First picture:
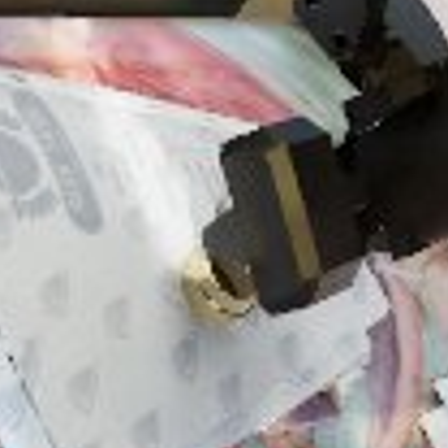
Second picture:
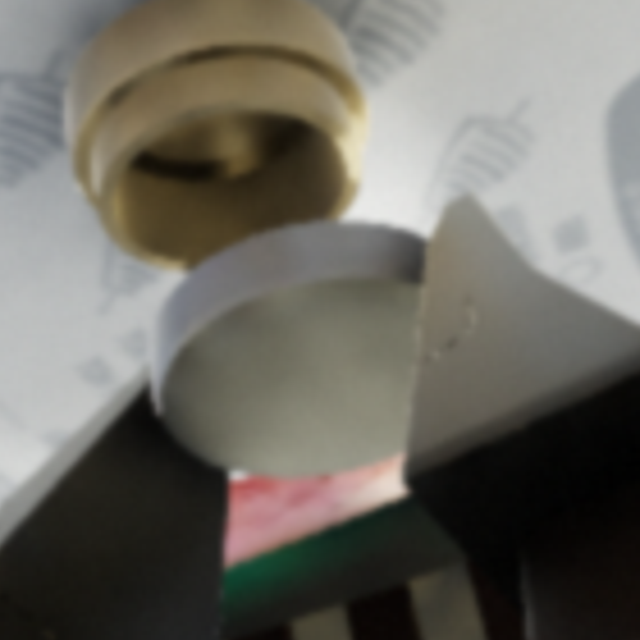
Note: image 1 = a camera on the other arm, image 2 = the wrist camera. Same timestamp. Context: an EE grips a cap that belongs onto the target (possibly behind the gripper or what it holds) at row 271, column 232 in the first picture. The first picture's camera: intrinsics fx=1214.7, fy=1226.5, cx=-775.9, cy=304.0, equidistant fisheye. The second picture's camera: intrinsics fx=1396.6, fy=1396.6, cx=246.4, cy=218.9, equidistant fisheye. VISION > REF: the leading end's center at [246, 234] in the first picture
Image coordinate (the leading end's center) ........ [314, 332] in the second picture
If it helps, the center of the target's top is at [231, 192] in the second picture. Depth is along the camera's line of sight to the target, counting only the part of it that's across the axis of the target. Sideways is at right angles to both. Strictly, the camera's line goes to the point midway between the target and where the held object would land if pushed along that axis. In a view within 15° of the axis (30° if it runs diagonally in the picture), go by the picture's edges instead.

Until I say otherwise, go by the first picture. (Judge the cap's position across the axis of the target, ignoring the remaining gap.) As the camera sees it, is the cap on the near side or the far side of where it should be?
the near side
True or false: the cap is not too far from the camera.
True
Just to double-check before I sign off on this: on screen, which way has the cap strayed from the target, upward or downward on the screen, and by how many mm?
Upward, 6.6 mm
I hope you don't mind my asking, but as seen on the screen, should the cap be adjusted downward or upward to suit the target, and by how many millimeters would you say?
Downward, 6.6 mm
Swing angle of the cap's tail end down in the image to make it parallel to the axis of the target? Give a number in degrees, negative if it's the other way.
-6
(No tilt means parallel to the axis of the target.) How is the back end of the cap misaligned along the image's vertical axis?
Tilted down
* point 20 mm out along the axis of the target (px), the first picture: [257, 245]
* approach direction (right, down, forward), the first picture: [0.03, 0.52, 0.85]
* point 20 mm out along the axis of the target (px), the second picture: [260, 324]
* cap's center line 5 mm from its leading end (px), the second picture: [321, 365]
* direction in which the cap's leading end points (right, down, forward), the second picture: [-0.12, -0.72, 0.68]
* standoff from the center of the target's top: 20.6 mm
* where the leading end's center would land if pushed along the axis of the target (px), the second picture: [281, 198]
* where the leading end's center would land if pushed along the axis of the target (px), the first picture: [221, 261]
